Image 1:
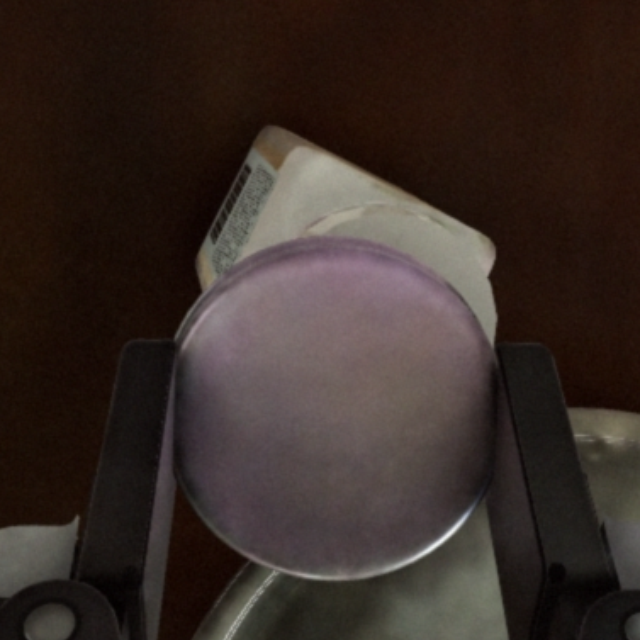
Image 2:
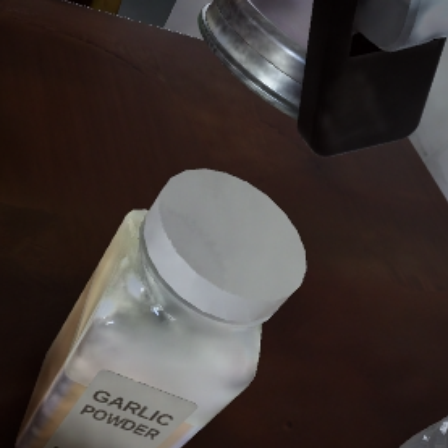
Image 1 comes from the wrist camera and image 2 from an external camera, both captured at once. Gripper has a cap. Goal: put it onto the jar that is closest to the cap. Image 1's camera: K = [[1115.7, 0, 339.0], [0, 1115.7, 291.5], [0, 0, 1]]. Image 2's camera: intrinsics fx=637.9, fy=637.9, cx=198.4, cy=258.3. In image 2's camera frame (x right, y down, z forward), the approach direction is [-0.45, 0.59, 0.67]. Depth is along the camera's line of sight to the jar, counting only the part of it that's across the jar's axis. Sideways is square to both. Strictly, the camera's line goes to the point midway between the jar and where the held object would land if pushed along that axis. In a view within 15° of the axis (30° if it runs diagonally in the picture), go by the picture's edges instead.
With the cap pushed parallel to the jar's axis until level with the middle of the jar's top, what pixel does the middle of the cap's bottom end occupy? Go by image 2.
[214, 184]

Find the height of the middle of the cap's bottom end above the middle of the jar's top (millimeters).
34 mm

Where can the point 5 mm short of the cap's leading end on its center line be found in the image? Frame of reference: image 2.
[305, 52]

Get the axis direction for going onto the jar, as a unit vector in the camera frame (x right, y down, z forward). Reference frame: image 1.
[-0.16, -0.21, 0.96]

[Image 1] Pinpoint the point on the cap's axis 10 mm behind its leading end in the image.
[336, 419]

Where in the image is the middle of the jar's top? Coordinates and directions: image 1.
[383, 329]

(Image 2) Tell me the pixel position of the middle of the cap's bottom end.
[291, 73]

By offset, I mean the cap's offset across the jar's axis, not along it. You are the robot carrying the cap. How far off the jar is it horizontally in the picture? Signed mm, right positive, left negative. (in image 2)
-10 mm

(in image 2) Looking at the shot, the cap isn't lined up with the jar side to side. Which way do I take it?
Right

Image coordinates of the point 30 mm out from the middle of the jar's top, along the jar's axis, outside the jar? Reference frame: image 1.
[427, 381]

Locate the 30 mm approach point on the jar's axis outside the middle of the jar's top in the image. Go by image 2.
[309, 136]

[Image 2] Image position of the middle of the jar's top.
[235, 230]

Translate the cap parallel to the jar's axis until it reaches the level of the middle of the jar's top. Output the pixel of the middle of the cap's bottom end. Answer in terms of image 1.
[298, 336]

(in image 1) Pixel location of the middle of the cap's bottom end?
[331, 400]

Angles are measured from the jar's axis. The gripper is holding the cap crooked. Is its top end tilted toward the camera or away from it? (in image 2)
away

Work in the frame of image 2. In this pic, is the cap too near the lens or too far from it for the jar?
Too far

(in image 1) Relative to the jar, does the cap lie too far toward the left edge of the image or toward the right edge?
It lies too far toward the left edge.

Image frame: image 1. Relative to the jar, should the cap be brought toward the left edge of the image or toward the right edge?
It should be brought toward the right edge.
